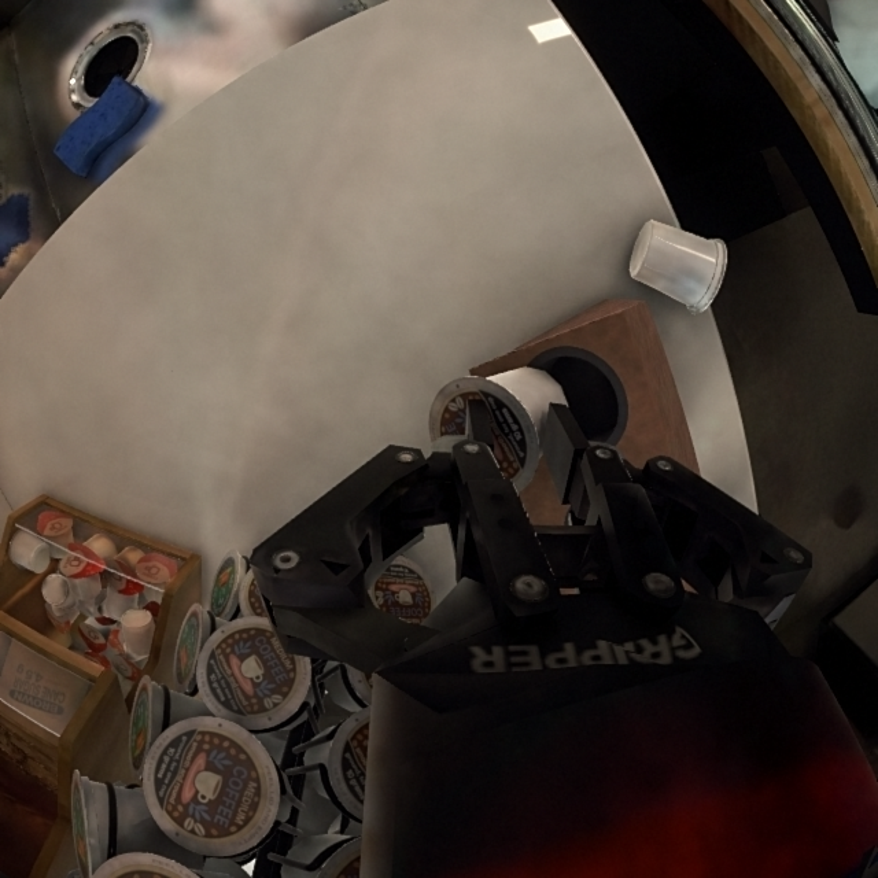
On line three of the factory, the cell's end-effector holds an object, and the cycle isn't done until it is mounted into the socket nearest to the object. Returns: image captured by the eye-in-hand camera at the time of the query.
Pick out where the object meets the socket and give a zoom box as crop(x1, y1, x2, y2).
crop(430, 280, 660, 510)
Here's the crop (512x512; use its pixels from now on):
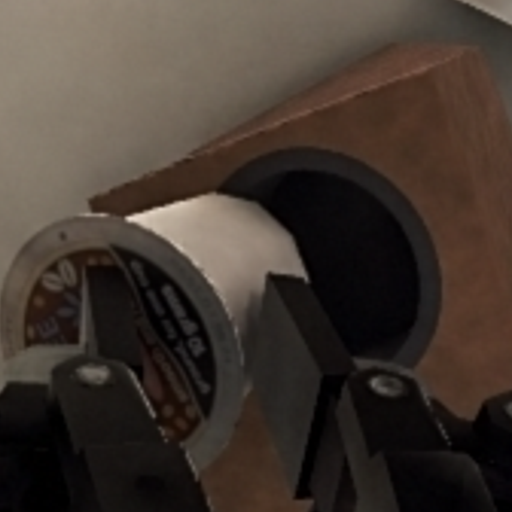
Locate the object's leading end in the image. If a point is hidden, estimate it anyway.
(228, 278)
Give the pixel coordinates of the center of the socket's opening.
(312, 280)
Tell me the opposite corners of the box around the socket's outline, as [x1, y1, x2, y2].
[213, 169, 419, 384]
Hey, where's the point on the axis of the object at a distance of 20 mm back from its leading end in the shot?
(182, 309)
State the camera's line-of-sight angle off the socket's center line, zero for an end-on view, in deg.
27
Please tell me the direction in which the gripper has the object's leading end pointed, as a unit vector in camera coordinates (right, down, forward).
[0.60, -0.35, 0.72]
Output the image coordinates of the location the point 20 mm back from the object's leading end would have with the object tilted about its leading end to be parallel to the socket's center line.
(183, 308)
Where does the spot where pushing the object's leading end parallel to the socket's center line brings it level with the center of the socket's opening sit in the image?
(233, 275)
